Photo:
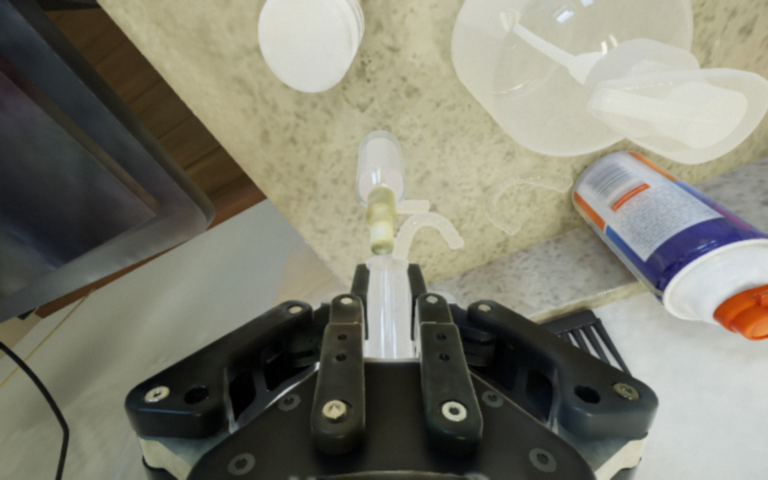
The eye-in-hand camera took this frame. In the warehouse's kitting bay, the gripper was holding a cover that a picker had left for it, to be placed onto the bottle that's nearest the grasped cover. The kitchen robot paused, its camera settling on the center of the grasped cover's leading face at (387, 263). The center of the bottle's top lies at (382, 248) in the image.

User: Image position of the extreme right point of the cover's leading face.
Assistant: (408, 262)

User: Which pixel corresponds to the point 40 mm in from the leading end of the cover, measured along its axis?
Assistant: (388, 345)

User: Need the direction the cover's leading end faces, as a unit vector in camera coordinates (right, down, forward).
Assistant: [-0.01, -0.88, 0.47]

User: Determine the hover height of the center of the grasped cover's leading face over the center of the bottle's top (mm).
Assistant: 5.1 mm

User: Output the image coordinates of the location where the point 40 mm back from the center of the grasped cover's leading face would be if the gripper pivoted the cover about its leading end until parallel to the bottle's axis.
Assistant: (388, 327)

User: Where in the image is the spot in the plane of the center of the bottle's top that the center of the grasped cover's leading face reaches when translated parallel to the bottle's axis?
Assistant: (386, 256)

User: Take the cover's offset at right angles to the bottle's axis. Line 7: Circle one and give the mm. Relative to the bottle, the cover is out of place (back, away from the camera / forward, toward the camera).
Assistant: Back, away from the camera, 5.4 mm

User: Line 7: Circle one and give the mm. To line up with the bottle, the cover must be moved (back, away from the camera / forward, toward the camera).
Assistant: Forward, toward the camera, 5.4 mm

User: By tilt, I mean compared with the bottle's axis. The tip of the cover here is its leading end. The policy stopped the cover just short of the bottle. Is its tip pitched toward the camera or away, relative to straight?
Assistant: Its tip is pitched toward the camera.

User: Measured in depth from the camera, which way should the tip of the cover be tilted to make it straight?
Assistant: Away from the camera
